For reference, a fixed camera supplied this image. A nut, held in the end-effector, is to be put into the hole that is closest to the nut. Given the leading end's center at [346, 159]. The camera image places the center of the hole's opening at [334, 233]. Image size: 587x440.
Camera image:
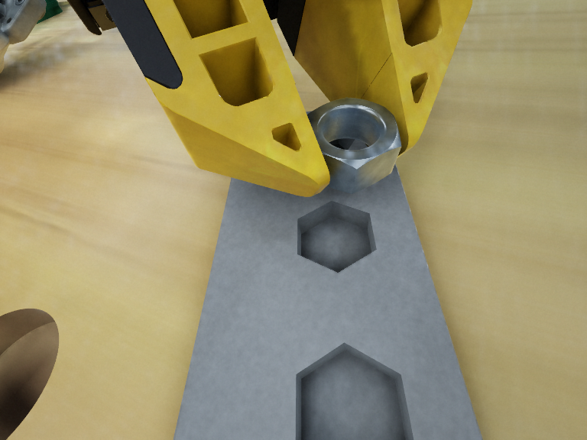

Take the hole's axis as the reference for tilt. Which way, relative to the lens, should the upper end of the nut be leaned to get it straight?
Away from the lens
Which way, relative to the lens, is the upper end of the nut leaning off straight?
Toward the lens
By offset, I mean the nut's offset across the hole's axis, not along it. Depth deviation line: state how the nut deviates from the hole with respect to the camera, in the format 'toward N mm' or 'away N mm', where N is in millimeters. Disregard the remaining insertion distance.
away 11.9 mm
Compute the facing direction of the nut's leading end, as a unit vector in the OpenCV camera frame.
[0.07, 0.50, 0.86]
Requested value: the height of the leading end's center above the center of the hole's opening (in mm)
19.8
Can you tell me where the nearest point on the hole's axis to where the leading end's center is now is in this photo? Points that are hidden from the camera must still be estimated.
[332, 191]
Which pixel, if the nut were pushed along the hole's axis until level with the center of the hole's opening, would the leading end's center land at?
[346, 204]
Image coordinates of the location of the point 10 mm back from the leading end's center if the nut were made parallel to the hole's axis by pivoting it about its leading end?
[346, 128]
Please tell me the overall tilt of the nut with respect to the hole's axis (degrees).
8
